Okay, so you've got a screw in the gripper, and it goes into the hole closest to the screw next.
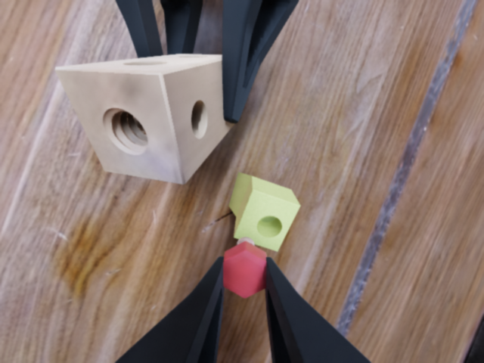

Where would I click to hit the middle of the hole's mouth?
(269, 226)

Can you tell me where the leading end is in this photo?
(245, 245)

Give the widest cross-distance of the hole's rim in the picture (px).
25 px

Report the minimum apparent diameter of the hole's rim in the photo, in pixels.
22 px

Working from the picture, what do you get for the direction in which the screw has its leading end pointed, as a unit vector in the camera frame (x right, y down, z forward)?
[0.03, -0.12, 0.99]

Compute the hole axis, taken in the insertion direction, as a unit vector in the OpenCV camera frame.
[0.04, -0.32, 0.95]

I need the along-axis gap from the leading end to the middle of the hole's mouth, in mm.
4.7 mm

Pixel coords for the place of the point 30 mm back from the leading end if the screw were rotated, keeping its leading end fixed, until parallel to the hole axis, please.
(244, 281)

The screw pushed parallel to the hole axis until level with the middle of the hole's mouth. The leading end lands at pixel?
(245, 240)

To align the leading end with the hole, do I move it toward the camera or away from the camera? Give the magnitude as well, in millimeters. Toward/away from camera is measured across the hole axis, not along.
toward, 10.0 mm

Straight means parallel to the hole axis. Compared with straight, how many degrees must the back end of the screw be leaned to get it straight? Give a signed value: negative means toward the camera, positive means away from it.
+12°

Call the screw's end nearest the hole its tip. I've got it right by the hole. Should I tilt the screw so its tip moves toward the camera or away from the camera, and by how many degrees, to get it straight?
Tip toward the camera, 12°

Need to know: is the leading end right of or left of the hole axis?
left

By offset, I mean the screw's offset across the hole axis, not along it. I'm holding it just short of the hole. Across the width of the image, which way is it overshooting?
To the left.
